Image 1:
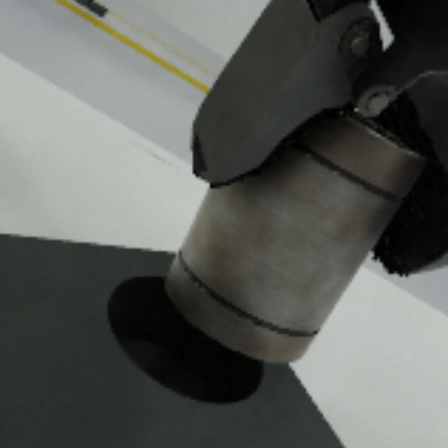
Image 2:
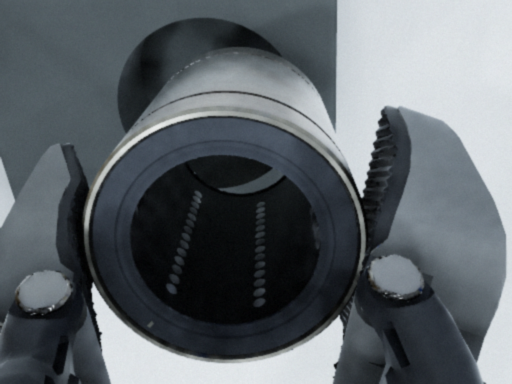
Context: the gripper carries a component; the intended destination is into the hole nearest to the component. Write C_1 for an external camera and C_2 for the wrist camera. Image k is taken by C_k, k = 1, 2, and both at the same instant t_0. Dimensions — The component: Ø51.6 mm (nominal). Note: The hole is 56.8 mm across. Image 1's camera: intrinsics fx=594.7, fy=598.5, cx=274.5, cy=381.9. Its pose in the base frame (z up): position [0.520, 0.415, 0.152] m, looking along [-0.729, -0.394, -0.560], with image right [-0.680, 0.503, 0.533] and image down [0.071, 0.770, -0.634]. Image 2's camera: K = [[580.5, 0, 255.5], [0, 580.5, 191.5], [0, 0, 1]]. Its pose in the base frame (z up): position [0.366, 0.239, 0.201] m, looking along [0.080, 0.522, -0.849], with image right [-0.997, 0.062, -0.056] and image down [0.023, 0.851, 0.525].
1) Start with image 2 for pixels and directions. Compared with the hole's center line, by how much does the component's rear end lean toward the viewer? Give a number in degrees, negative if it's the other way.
10
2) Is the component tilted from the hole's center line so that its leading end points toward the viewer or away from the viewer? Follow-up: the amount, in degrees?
10° away
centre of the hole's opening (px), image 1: (190, 336)
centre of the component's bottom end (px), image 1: (237, 314)
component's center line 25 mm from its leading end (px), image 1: (273, 249)
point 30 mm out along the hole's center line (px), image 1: (234, 269)
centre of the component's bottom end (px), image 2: (240, 136)
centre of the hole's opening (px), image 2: (208, 110)
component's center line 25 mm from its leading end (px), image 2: (236, 165)
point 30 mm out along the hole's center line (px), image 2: (194, 155)
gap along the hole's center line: 13.5 mm
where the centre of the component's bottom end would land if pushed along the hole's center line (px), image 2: (243, 117)
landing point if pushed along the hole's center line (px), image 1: (218, 342)
